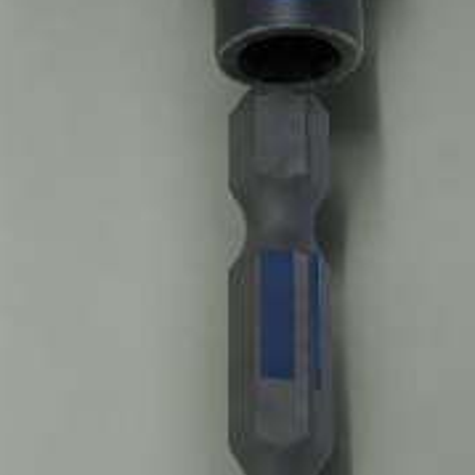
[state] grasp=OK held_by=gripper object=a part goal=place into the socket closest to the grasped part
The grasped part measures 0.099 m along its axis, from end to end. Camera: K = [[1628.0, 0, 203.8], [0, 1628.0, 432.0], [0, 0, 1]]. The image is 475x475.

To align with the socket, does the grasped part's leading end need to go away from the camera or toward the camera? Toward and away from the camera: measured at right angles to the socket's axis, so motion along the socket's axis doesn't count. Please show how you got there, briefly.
Leading end at (278, 101), socket at (289, 59)
Gap along the axis ≈ 1.7 mm
Pushed straight in, it lands at (277, 79)
Its miss has a component of 18.8 px away from the camera
Scale that way ≈ 6.23 px/mm
Offset = 18.8 / 6.23 = 3.0 mm
Answer: toward
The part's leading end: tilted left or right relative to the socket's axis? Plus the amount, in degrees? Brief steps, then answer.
Leading end at (278, 101)
20 mm back along its center line: (280, 371)
If it were straight, that would be at (285, 373)
The difference has a component of 5.1 px left
At about 14.7 px/mm, that's 5.1 / 14.7 = 0.3 mm
Its rear end leans asin(0.3 / 20) = 1° that way, so its leading end points right
Answer: right, 1°
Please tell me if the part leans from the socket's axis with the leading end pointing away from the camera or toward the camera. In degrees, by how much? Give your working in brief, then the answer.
If it were straight, the part would be seen about 66° from end-on
It's seen about 64° from end-on
Its rear end leans 66 - 64 = 2° toward the camera, so its leading end points away from the camera
Answer: away, 2°
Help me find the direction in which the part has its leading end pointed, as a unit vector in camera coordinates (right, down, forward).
[0.00, -0.97, 0.25]
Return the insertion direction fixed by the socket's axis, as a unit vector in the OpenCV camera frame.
[-0.01, -0.97, 0.22]
